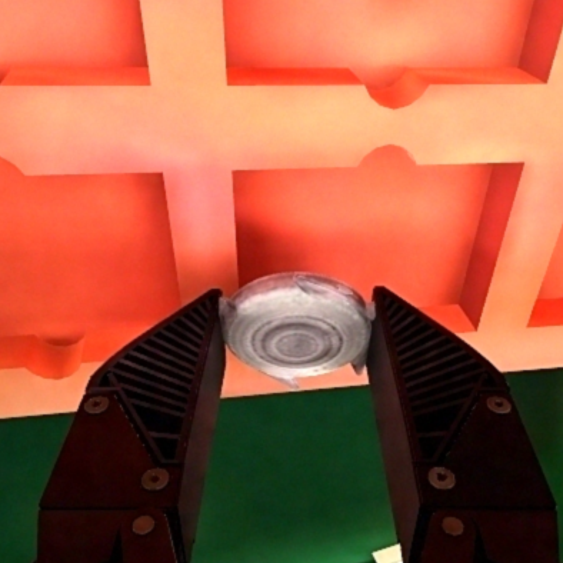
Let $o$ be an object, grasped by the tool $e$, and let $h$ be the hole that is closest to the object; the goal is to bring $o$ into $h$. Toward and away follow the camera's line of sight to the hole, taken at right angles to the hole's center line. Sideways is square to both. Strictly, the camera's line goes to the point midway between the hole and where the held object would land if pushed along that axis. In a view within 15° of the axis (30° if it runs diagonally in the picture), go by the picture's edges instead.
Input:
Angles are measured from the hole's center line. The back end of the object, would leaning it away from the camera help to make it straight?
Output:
No
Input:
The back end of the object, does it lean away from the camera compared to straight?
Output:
Yes
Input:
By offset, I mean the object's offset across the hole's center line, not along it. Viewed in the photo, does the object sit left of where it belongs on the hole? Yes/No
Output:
Yes
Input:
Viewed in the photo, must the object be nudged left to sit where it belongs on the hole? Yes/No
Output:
No
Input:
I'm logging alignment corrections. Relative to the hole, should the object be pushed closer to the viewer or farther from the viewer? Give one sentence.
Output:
It should be pushed closer to the viewer.
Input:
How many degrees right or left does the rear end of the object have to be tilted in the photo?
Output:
14° right.
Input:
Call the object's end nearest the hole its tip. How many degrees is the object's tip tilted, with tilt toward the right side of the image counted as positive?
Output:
14°
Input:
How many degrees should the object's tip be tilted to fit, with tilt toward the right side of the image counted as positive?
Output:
-14°
